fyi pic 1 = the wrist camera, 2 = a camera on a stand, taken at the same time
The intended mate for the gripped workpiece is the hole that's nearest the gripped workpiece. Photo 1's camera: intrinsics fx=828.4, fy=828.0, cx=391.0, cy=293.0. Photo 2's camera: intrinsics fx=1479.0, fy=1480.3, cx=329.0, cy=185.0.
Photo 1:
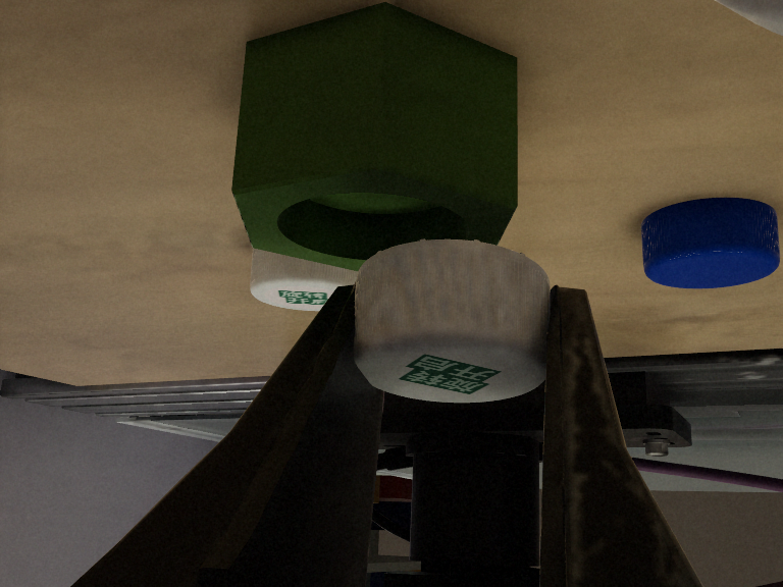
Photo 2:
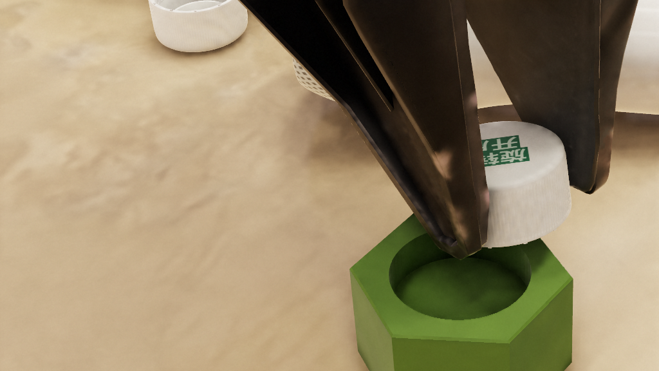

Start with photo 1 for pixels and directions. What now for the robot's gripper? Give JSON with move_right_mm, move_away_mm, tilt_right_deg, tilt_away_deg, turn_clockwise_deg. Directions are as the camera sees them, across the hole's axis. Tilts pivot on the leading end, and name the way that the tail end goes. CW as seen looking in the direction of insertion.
{"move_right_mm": -13.0, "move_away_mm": 3.3, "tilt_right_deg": 2, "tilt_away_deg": 9, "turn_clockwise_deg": 0}
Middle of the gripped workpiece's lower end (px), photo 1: (452, 283)
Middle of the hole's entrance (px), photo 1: (373, 230)
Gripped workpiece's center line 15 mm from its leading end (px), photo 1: (448, 373)
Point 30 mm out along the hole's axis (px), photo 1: (364, 412)
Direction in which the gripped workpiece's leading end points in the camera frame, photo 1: [0.07, -0.91, 0.42]
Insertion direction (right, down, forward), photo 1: [0.04, -0.96, 0.28]
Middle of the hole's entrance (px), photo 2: (459, 271)
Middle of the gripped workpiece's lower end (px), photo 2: (503, 211)
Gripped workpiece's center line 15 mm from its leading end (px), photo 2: (495, 152)
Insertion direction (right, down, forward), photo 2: [0.09, 0.79, 0.60]
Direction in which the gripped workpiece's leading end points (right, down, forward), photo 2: [0.17, 0.86, 0.49]
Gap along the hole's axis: 9.6 mm
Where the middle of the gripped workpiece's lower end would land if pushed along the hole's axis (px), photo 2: (503, 244)
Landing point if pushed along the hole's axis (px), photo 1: (453, 225)
